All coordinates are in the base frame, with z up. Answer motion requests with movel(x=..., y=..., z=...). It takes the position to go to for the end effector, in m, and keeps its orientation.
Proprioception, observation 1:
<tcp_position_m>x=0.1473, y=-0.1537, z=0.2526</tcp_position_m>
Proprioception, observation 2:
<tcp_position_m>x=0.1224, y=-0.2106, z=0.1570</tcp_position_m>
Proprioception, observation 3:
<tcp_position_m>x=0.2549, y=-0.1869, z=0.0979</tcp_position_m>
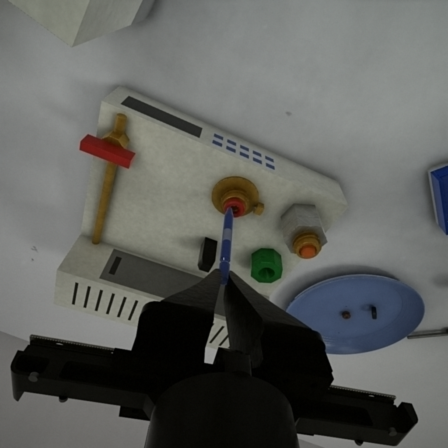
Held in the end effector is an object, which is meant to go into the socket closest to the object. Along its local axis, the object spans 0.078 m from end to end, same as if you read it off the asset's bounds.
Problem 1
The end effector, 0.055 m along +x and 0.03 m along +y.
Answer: movel(x=0.3099, y=-0.1569, z=0.0979)

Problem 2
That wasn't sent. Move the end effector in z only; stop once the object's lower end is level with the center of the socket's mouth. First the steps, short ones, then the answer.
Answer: Now at x=0.2549, y=-0.1869, z=0.0979
Move by x=0.0000, y=0.0000, z=-0.0022
x: 0.2549 + 0.0000 = 0.2549
y: -0.1869 + 0.0000 = -0.1869
z: 0.0979 - 0.0022 = 0.0957
Final answer: movel(x=0.2549, y=-0.1869, z=0.0957)

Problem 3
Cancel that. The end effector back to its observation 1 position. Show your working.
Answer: Now at x=0.2549, y=-0.1869, z=0.0979
Move by x=-0.1076, y=0.0332, z=0.1547
x: 0.2549 - 0.1076 = 0.1473
y: -0.1869 + 0.0332 = -0.1537
z: 0.0979 + 0.1547 = 0.2526
Final answer: movel(x=0.1473, y=-0.1537, z=0.2526)
